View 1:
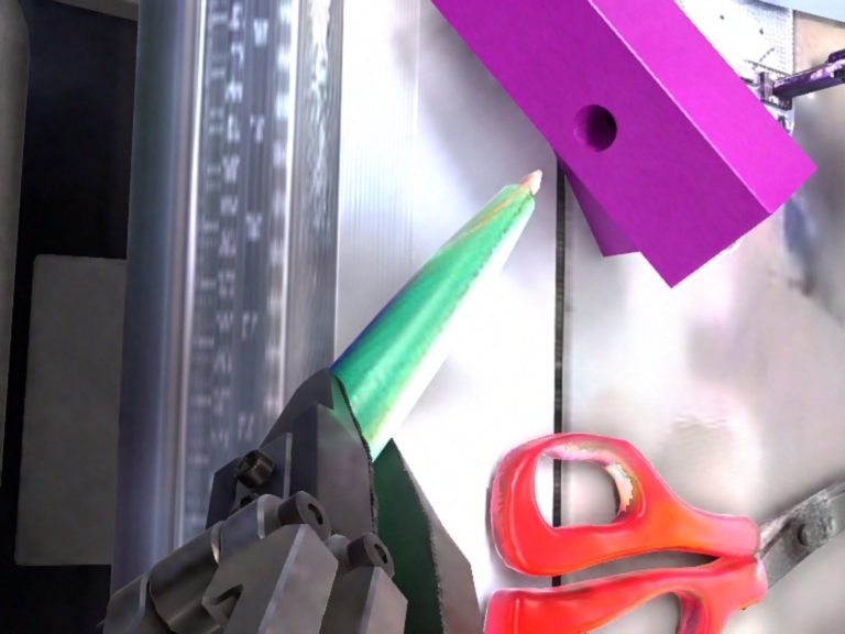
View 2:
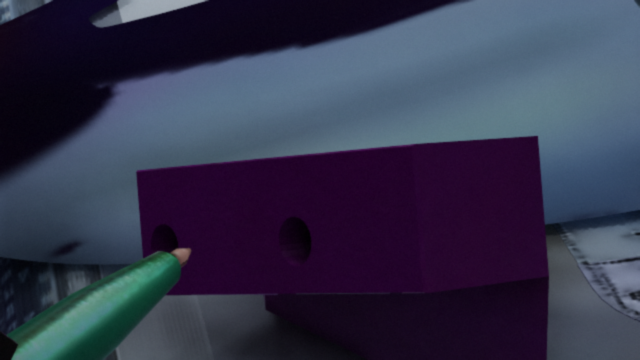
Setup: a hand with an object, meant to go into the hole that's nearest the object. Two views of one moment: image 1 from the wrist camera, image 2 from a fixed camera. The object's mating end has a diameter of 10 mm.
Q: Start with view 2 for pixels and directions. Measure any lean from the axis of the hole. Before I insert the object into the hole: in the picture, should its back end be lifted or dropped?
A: Lifted
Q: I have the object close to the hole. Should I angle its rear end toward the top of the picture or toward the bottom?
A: Top
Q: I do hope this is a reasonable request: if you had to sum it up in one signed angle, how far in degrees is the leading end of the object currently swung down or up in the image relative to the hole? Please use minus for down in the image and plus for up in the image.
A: +21°
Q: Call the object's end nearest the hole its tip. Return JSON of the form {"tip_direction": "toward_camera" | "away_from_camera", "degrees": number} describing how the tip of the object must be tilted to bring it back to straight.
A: {"tip_direction": "toward_camera", "degrees": 14}
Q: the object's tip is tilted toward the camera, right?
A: no
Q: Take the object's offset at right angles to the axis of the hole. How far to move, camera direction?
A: 2.8 mm away from the camera.
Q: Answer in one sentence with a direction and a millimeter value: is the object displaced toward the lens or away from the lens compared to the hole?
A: It is displaced 2.8 mm toward the lens.
